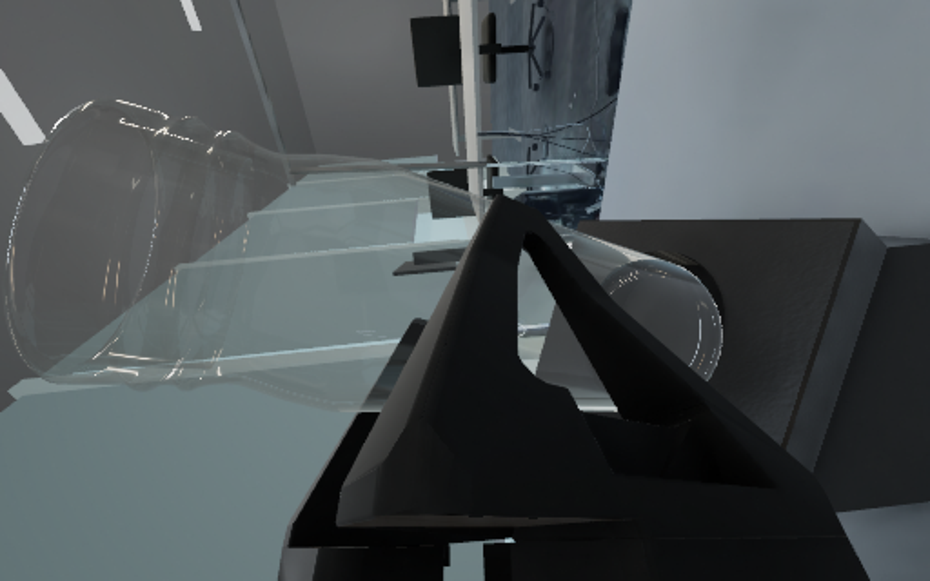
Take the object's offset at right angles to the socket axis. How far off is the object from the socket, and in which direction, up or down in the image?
7.7 mm down

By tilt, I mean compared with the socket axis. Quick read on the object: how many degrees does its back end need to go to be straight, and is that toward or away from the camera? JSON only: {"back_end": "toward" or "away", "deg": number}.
{"back_end": "toward", "deg": 2}

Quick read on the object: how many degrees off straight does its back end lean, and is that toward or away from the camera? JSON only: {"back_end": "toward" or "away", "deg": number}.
{"back_end": "away", "deg": 2}

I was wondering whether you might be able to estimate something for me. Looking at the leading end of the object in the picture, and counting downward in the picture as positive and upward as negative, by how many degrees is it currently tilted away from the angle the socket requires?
-3°

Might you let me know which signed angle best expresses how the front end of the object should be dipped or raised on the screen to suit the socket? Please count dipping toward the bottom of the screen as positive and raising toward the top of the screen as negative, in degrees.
+3°

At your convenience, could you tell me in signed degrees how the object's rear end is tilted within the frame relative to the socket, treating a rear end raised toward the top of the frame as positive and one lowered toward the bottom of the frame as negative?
-3°

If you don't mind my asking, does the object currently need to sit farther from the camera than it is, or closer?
farther

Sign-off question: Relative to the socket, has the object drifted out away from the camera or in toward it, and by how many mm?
In toward the camera, 9.3 mm
